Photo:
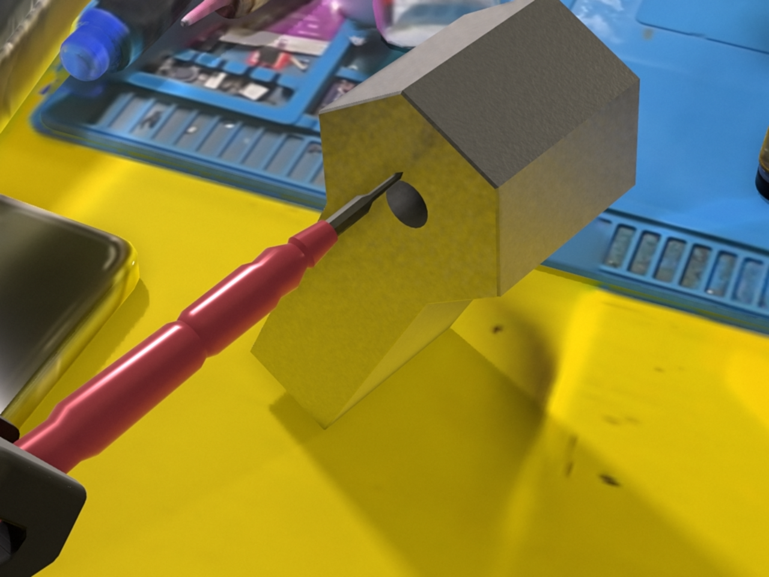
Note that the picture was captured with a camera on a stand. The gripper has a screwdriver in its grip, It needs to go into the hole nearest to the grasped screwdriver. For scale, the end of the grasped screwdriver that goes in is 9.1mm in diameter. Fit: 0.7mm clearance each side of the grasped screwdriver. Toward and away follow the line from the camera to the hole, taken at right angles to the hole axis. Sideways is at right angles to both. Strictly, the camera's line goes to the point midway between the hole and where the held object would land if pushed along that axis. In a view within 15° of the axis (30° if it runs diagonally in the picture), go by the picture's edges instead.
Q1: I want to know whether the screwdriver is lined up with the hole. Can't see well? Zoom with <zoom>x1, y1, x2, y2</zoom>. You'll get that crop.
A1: <zoom>260, 60, 500, 300</zoom>
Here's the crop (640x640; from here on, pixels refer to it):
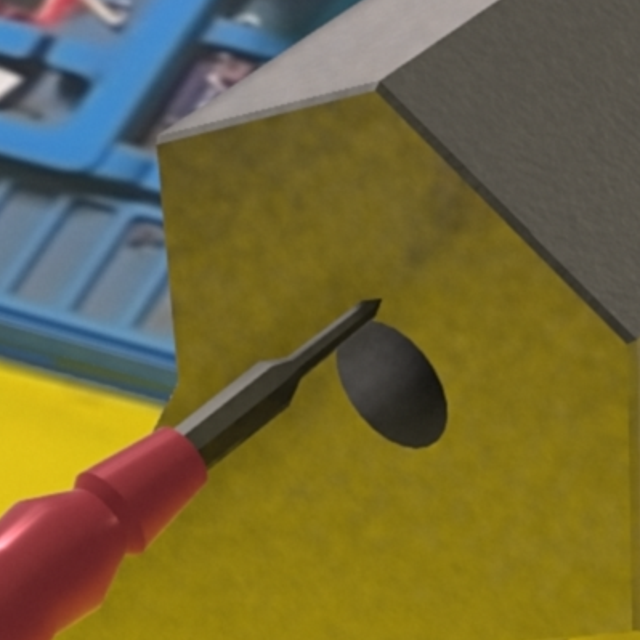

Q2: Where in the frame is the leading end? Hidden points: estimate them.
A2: (382,298)

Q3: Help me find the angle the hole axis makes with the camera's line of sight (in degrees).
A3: 52.6

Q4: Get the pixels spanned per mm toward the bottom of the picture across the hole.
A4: 13.8

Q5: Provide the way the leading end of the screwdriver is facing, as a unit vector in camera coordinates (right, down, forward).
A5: [0.70, -0.58, 0.42]

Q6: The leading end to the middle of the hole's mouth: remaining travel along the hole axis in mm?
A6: 1.5 mm

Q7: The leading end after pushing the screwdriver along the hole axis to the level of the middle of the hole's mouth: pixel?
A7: (396,288)

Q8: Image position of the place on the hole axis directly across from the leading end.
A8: (377,394)

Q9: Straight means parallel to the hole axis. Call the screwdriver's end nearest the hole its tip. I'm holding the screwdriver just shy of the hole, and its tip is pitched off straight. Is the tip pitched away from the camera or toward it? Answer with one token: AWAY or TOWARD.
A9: TOWARD

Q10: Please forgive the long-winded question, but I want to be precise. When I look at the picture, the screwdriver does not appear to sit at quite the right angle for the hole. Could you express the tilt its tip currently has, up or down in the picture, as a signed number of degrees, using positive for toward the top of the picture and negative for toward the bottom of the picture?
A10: +2.1°

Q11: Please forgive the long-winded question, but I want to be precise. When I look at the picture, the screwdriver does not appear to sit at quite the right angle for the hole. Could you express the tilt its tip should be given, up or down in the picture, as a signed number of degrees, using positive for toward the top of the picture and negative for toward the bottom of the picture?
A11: -2.1°

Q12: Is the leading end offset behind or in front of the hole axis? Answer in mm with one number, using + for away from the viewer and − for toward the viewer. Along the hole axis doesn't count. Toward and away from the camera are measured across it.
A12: -7.2

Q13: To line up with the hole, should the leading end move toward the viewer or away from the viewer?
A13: Away

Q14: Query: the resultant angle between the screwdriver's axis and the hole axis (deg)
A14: 10.2
